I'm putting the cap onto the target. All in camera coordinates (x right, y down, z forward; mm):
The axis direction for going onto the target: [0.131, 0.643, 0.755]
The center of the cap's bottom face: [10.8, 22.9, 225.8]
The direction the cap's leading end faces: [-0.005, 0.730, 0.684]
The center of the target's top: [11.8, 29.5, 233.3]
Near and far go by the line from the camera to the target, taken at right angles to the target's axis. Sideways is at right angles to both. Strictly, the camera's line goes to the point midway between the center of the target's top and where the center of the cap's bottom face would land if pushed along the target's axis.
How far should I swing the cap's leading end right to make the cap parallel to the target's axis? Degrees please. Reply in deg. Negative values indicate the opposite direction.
8
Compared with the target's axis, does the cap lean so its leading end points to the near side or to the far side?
Near side
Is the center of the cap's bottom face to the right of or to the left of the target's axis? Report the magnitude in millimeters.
Right, 0.3 mm
